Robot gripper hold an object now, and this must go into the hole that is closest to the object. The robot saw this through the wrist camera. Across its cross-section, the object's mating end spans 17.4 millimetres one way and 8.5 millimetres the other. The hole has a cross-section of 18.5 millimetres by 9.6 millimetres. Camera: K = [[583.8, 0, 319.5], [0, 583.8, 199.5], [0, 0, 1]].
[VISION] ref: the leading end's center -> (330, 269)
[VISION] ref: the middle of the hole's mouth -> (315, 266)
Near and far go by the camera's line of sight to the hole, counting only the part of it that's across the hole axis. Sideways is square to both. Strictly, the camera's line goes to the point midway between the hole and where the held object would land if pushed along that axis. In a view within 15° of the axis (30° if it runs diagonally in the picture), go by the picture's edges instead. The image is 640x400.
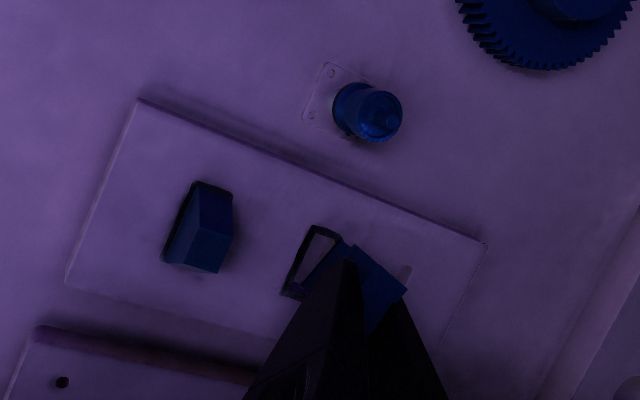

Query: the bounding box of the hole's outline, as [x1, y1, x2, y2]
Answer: [289, 234, 338, 295]

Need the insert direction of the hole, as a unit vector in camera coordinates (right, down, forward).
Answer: [-0.35, -0.29, 0.89]

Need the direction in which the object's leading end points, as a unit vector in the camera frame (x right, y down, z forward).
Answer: [-0.34, -0.28, 0.90]

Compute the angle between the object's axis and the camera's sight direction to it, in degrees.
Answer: 31.5°

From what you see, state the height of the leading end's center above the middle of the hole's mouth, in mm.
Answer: 2.6 mm

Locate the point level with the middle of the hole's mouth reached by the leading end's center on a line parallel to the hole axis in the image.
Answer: (326, 266)

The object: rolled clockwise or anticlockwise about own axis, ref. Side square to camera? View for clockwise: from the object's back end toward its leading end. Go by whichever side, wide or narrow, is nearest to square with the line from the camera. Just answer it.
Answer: Anticlockwise

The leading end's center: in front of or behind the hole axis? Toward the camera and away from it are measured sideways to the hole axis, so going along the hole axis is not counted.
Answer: Behind

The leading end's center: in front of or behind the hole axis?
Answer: Behind

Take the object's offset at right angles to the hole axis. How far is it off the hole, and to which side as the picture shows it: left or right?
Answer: 2.4 mm to the right

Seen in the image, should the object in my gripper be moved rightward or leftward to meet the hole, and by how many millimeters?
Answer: Leftward, 2.4 mm

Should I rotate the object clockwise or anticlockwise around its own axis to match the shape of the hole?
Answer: Anticlockwise

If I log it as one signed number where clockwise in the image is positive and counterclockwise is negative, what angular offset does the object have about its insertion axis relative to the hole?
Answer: 17.5°
